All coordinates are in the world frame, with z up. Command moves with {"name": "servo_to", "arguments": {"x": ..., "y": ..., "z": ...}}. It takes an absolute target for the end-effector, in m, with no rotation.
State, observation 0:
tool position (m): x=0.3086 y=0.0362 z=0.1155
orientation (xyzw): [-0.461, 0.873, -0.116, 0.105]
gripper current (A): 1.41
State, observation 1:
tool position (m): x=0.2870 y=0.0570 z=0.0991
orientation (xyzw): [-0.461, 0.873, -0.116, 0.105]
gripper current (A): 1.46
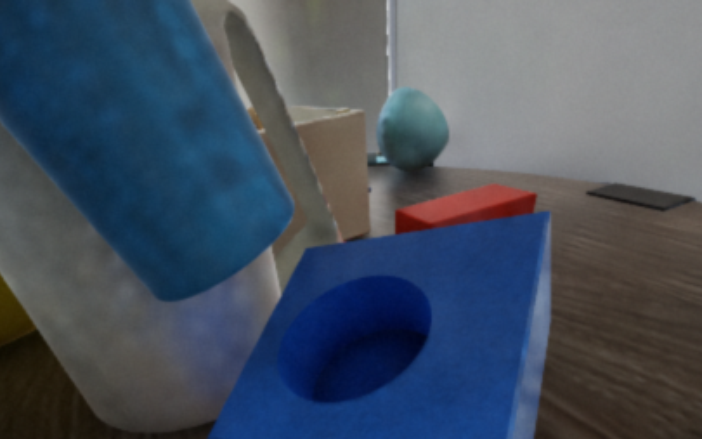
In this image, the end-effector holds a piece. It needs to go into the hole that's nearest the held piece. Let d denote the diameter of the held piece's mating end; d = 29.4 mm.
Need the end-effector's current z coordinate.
0.0991 m
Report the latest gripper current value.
1.46 A
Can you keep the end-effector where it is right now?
{"name": "servo_to", "arguments": {"x": 0.2870, "y": 0.0570, "z": 0.0991}}
